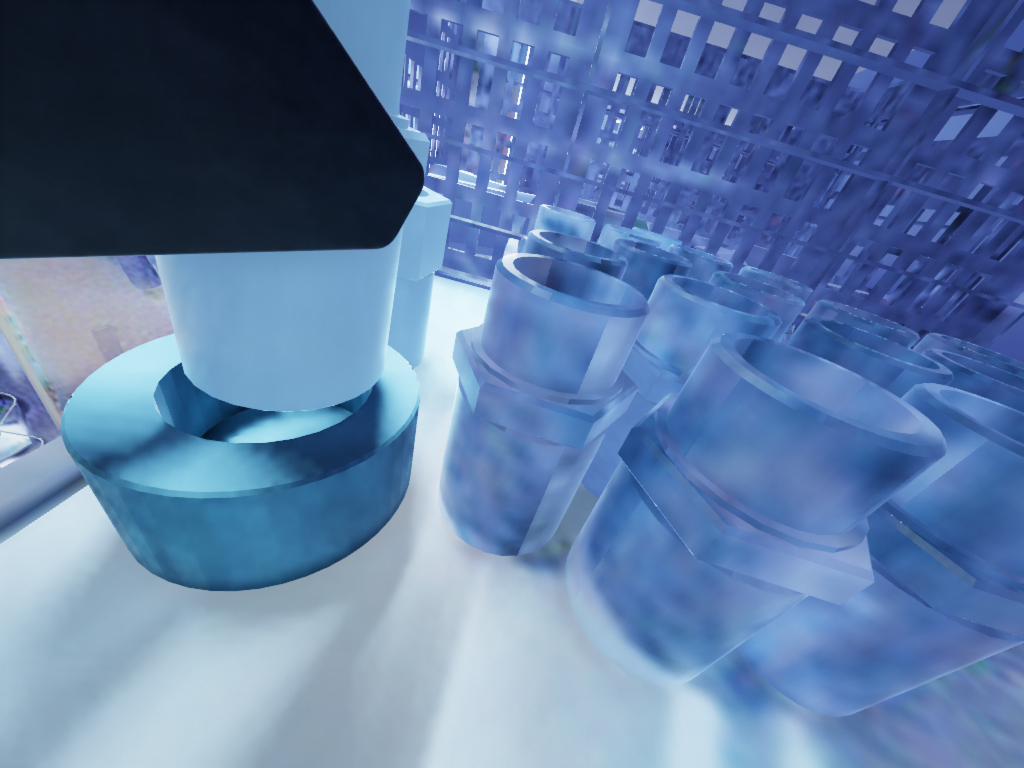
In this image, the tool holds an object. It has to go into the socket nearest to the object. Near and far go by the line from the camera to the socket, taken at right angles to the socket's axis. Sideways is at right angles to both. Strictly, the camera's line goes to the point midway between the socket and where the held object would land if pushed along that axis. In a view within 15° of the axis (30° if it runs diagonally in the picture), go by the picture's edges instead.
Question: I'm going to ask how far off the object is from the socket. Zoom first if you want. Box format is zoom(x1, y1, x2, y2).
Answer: zoom(50, 210, 480, 640)
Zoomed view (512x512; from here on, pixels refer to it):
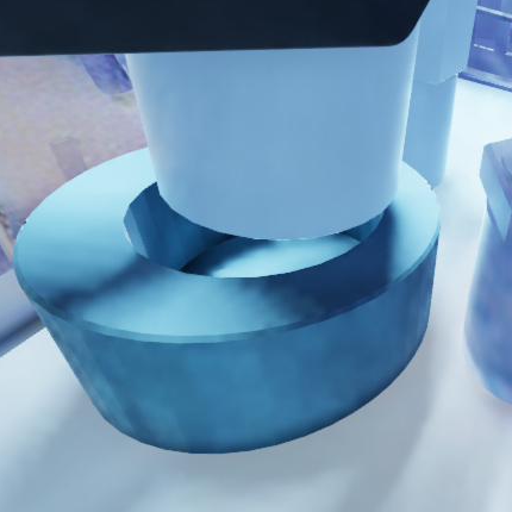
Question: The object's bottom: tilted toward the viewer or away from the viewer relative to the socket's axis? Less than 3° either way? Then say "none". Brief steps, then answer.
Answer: If it were straight, the object would be seen about 59° from end-on
It's seen about 55° from end-on
Its rear end leans 59 - 55 = 4° toward the viewer, so its bottom points away from the viewer
Final answer: away
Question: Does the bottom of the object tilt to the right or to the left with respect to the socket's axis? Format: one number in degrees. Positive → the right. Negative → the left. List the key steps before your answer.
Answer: Bottom at (292, 176)
10 mm back along its center line: (290, 118)
If it were straight, that would be at (286, 116)
The difference has a component of 4.1 px to the right
At about 8.21 px/mm, that's 4.1 / 8.21 = 0.5 mm
Its rear end leans asin(0.5 / 10) = 3° that way, so its bottom points to the left
Final answer: -3
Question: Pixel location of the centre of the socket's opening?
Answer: (271, 202)
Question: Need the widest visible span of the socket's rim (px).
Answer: 262
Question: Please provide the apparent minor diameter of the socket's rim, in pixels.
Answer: 124
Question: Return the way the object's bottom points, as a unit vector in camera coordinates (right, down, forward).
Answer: [-0.31, 0.78, 0.54]
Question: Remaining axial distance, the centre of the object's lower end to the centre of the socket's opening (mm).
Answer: 5.5 mm
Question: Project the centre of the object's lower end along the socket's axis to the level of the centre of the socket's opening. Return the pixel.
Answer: (295, 205)
